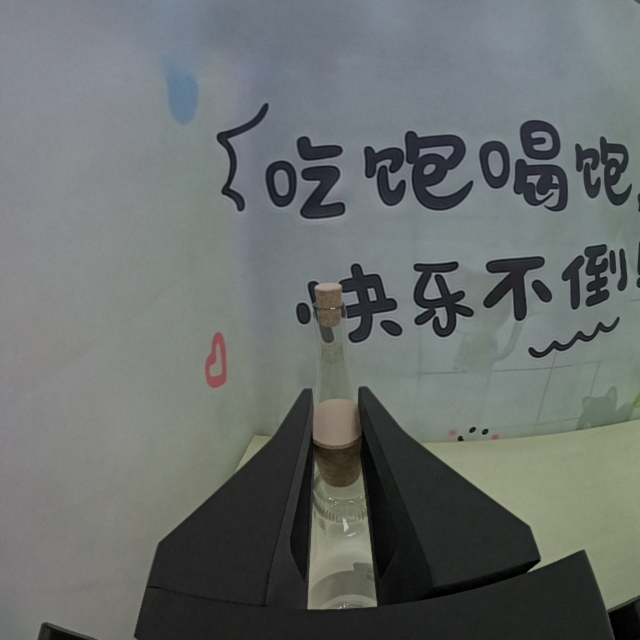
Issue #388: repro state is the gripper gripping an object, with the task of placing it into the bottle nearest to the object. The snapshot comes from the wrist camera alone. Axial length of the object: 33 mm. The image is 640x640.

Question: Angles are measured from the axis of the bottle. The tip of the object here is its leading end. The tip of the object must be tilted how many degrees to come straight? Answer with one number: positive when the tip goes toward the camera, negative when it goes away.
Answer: +10.2°
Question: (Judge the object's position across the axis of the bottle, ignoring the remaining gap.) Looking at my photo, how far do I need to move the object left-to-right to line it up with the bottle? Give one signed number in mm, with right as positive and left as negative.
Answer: +2 mm
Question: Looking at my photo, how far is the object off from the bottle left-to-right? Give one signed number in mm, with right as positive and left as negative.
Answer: -2 mm
